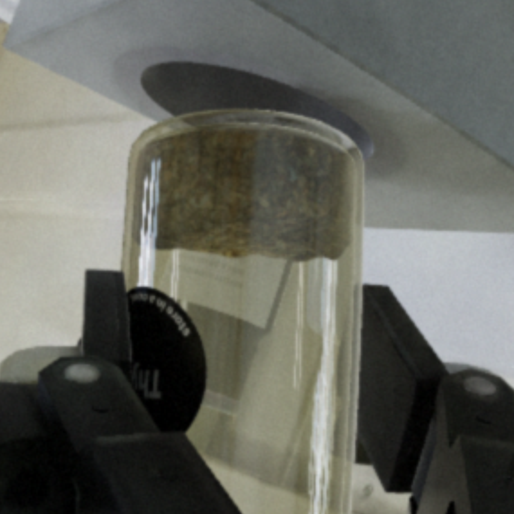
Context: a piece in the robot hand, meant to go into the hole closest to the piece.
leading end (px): x=247, y=139
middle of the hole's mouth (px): x=255, y=117
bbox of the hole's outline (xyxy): [140, 61, 373, 164]
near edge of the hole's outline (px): x=268, y=77
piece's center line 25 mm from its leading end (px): x=241, y=273
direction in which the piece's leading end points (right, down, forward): [0.07, -0.98, 0.16]
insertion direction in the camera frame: [0.33, -0.94, 0.11]
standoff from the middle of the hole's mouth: 6.5 mm

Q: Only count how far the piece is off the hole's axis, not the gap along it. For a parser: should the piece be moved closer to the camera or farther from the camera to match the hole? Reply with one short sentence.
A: It should be moved farther from the camera.

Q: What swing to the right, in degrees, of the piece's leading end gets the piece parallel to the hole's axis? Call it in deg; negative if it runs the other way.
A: 15

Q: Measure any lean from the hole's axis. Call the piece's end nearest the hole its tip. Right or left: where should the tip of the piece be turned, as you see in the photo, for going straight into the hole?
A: right

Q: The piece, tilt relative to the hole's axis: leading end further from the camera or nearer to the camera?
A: further
